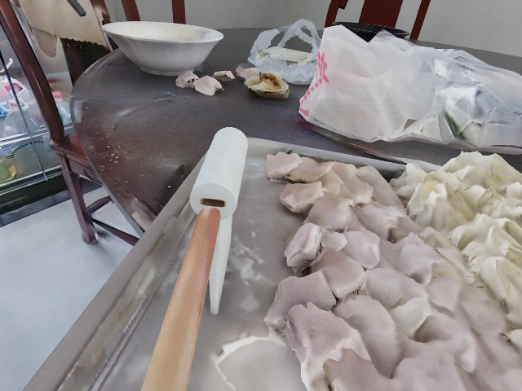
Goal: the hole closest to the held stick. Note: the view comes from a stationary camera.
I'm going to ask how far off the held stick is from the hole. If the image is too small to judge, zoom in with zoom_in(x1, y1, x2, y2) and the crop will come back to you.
zoom_in(160, 180, 270, 290)
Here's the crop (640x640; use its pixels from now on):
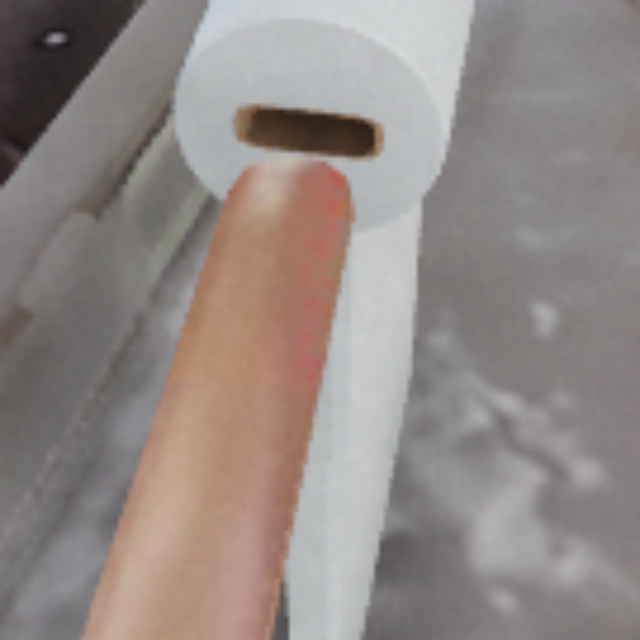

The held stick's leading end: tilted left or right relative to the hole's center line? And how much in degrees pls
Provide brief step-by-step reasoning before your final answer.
Leading end at (299, 172)
20 mm back along its center line: (229, 441)
If it were straight, that would be at (221, 434)
The difference has a component of 9.5 px right
At about 21.56 px/mm, that's 9.5 / 21.56 = 0.4 mm
Its tail end leans asin(0.4 / 20) = 1° that way, so its leading end points left
Answer: Left, 1°

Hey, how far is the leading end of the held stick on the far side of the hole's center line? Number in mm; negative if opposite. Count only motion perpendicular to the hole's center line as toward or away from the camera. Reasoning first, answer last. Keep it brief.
Leading end at (299, 172), hole at (308, 132)
Gap along the axis ≈ 8.1 mm
Pushed straight in, it lands at (324, 89)
Its miss has a component of 45.6 px to the near side
Scale that way ≈ 13.18 px/mm
Offset = 45.6 / 13.18 = 3.5 mm
Answer: -3.5
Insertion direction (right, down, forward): [0.05, -0.58, 0.82]
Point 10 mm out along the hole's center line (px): (277, 238)
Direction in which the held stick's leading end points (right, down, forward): [0.03, -0.59, 0.80]
